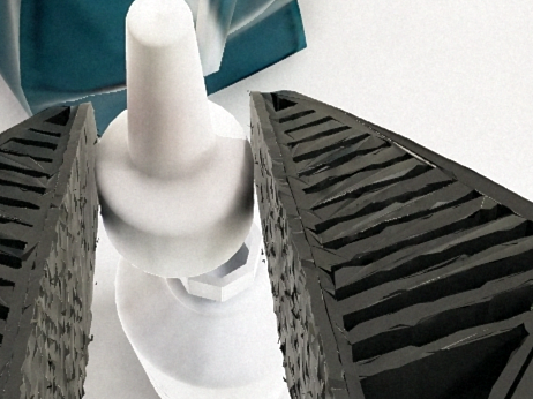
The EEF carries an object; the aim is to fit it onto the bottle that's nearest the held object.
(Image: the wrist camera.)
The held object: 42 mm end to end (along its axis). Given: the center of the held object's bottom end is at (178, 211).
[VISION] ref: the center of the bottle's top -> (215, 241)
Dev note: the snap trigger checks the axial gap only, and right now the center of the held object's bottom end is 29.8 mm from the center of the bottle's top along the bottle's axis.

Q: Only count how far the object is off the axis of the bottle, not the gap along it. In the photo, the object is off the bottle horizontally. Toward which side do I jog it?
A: The right side
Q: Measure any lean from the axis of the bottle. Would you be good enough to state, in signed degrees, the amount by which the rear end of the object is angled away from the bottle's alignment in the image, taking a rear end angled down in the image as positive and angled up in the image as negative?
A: -9°
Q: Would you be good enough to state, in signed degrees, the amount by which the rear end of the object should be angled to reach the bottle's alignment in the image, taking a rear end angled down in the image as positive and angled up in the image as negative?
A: +9°
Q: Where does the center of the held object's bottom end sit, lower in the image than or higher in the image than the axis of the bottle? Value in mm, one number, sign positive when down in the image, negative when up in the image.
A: 4
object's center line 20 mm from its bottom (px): (170, 133)
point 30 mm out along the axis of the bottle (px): (214, 182)
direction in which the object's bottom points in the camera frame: [0.09, 0.43, 0.90]
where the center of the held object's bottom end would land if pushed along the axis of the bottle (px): (185, 265)
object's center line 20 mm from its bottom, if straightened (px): (170, 160)
